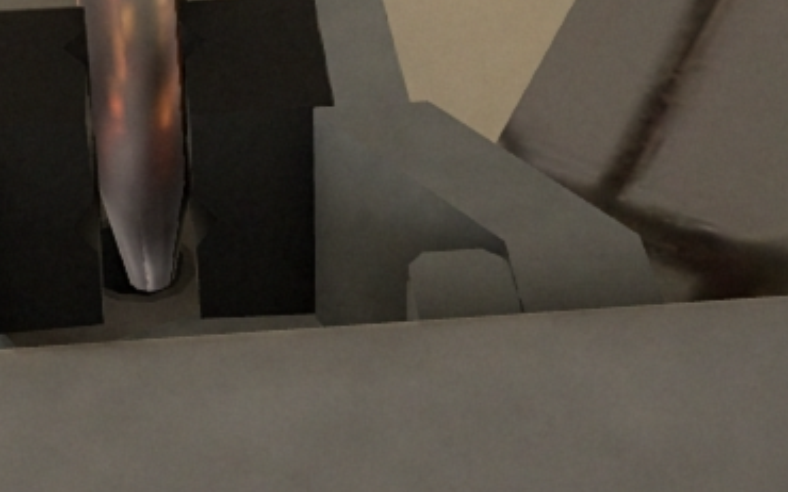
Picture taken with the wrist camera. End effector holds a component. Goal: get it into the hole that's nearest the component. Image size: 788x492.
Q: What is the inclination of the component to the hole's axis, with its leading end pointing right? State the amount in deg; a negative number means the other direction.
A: 9

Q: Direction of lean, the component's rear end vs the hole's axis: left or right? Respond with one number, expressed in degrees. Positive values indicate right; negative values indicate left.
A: -9

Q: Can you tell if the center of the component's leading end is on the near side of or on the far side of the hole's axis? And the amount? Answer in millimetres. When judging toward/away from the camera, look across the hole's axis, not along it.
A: 9.5 mm to the near side

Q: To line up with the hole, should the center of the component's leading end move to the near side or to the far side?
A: far side

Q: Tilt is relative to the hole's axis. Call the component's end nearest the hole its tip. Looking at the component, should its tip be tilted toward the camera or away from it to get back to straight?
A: away

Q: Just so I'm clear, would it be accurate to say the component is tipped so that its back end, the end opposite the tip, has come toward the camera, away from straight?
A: No

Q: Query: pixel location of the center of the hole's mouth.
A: [129, 259]

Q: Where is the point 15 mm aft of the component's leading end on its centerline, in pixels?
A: [139, 108]

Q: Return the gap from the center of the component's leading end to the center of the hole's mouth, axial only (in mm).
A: 5.4

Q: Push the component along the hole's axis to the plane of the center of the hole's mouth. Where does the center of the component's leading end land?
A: [145, 333]
